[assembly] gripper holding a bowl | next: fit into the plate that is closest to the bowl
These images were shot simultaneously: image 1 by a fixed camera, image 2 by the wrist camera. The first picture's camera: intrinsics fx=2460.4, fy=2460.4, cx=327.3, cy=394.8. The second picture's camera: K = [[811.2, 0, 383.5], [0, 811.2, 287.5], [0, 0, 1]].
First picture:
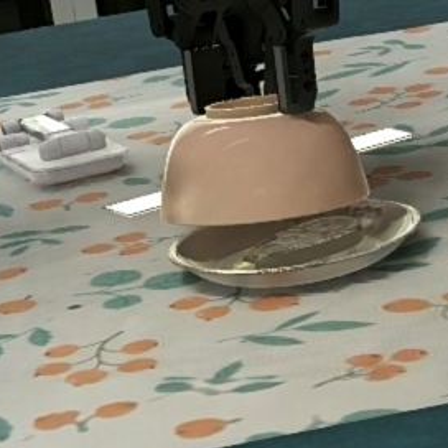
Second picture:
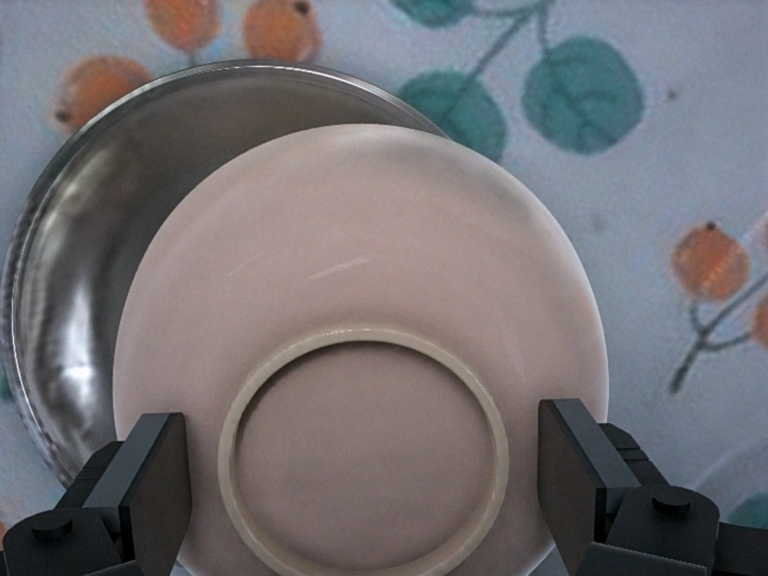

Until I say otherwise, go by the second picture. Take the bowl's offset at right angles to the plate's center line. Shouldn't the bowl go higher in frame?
Yes
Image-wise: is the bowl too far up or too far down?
Too far down
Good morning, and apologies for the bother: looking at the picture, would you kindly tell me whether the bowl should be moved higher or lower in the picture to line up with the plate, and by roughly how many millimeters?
Higher, by 6 mm
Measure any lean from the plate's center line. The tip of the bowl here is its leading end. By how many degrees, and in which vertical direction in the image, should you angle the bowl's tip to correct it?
5° down
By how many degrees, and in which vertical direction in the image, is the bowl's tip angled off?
5° up
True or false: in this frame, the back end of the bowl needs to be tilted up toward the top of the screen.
True
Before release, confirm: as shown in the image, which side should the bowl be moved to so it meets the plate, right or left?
Left
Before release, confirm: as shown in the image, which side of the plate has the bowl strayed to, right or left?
Right
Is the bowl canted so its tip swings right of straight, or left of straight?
Left
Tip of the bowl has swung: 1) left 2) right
1
